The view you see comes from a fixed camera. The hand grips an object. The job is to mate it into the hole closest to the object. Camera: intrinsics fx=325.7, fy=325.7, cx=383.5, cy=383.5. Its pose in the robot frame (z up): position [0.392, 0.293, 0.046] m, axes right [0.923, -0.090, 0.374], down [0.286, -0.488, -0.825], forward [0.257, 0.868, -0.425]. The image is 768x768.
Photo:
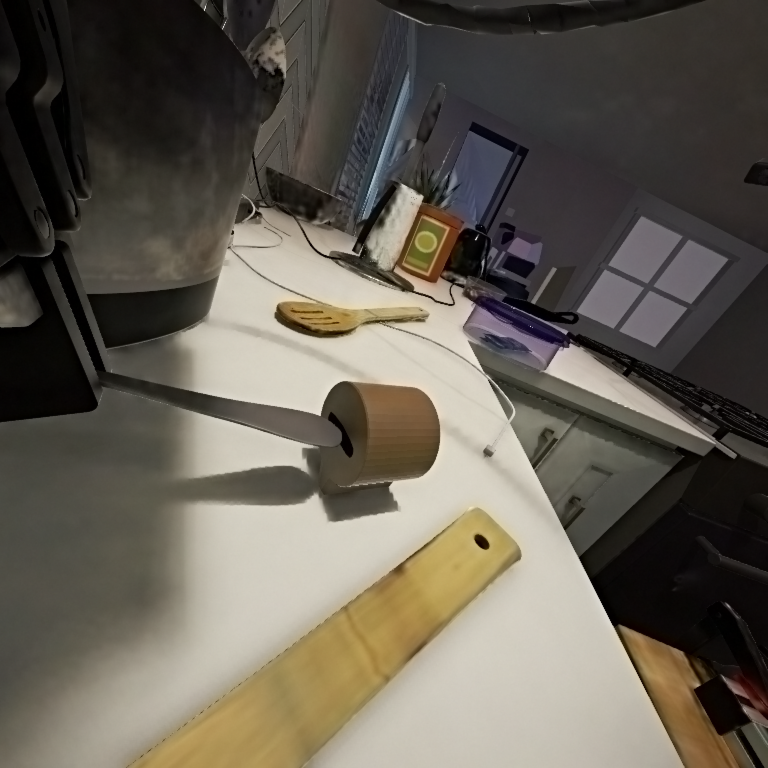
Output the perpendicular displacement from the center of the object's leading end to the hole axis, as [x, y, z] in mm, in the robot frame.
[-0.2, 0.4, -0.1]
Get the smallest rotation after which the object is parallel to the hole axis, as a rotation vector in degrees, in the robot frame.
[5, -11, 2]
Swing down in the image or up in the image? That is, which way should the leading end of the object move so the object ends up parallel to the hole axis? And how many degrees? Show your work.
Leading end at (339, 433)
50 mm back along its center line: (215, 407)
If it were straight, that would be at (207, 435)
The difference has a component of 26.8 px up in the image
At about 3.02 px/mm, that's 26.8 / 3.02 = 8.9 mm
Its tail end leans asin(8.9 / 50) = 10° that way, so its leading end points down in the image
So: up, 10°
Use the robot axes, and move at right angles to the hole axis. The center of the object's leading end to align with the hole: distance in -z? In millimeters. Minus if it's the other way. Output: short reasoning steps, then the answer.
Move down in the image ≈ -0.2 mm, along [0.26, -0.61, -0.75]
Move away from the camera ≈ 0.4 mm, along [-0.29, 0.69, -0.66]
z: -0.2 × -0.75 + 0.4 × -0.66 = -0.1 mm
So: 0.1
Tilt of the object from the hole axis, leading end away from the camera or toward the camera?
away
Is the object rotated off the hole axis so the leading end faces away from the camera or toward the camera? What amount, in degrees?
away, 7°
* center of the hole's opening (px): (340, 432)
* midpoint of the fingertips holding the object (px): (58, 393)
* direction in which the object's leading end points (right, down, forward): [0.73, 0.26, 0.63]
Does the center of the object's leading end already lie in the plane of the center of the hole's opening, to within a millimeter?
yes
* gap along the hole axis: 0.3 mm
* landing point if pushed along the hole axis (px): (340, 433)
